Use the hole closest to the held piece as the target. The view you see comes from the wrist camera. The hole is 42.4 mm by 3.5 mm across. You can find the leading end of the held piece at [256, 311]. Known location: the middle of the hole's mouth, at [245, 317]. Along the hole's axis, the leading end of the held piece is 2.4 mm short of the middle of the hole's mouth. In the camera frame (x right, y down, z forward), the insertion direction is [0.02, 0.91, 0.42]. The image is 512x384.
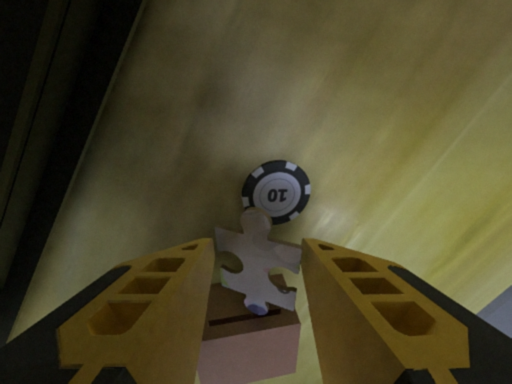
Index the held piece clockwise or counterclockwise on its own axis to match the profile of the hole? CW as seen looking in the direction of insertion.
Counterclockwise

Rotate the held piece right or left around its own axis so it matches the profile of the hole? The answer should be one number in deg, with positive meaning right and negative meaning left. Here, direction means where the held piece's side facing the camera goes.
31

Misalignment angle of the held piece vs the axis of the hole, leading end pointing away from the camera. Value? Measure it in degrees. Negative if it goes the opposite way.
3

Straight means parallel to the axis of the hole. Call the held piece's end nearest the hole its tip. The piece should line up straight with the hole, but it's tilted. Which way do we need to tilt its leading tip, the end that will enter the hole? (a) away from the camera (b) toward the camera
b

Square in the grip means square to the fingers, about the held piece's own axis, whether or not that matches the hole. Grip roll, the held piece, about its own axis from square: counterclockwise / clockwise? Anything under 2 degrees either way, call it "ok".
Clockwise
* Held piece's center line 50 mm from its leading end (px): [256, 246]
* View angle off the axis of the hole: 34 degrees
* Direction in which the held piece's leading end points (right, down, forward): [0.00, 0.88, 0.47]
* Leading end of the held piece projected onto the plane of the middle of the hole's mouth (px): [256, 314]
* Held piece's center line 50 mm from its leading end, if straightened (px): [254, 241]
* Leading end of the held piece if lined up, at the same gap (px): [245, 314]
